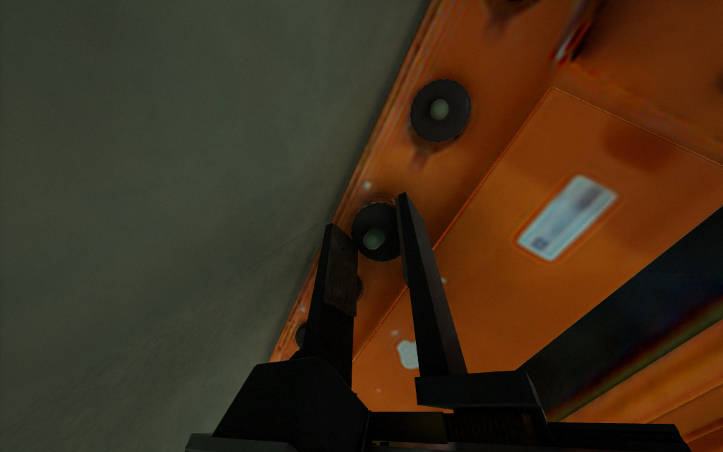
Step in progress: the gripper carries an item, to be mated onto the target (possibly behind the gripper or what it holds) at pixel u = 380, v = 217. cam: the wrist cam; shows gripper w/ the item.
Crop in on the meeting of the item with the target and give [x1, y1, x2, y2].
[360, 180, 470, 290]
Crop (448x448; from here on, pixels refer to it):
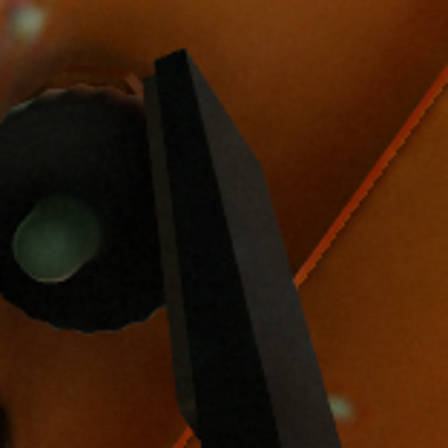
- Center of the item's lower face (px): [92, 202]
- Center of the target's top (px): [84, 150]
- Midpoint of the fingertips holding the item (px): [58, 180]
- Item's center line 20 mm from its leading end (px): [51, 243]
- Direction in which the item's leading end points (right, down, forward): [0.35, -0.25, 0.90]
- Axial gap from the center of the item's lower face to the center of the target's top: 33 mm
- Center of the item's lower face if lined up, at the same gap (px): [33, 211]
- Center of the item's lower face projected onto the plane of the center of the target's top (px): [134, 142]
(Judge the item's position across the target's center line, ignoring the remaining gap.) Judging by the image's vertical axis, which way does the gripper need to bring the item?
Down
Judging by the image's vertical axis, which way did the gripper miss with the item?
Up
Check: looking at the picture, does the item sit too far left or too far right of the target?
Too far right
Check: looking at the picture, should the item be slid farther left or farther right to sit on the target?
Farther left
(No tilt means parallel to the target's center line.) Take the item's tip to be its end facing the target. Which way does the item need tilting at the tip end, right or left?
Left
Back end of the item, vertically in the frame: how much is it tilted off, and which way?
3°, up
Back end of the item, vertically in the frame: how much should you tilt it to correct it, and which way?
3°, down
